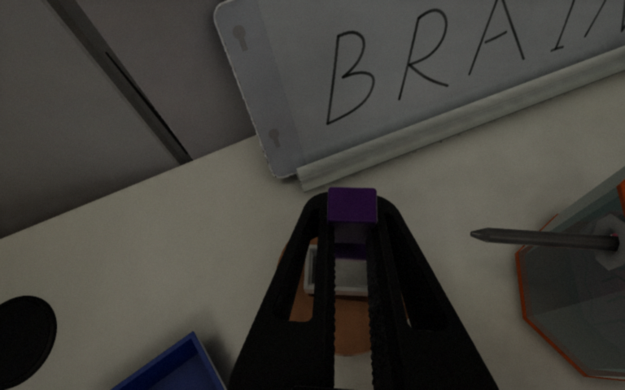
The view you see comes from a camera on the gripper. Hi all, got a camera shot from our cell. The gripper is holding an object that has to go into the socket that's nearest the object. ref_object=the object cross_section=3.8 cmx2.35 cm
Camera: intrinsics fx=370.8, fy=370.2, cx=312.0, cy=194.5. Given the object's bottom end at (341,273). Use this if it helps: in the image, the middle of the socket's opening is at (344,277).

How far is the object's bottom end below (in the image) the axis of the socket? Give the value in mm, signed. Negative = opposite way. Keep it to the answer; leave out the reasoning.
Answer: -1
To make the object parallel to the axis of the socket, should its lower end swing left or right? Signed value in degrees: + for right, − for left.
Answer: 2
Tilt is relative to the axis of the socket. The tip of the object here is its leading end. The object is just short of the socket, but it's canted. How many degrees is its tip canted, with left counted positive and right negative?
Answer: +2°
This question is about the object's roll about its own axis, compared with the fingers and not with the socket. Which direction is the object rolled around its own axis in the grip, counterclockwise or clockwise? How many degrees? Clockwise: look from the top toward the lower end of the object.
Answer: 1° counterclockwise
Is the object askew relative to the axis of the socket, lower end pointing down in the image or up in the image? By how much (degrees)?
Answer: 3° up
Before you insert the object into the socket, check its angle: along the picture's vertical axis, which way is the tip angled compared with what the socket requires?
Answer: Up
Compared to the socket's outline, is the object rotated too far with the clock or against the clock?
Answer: against
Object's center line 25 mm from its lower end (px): (342,263)
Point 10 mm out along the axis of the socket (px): (344,273)
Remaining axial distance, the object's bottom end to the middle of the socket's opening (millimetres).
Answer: Hard to tell from nearly end-on: roughly 0 to 15 mm. A side view would settle it.
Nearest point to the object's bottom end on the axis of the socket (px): (344,274)
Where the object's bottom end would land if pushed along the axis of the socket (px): (341,276)
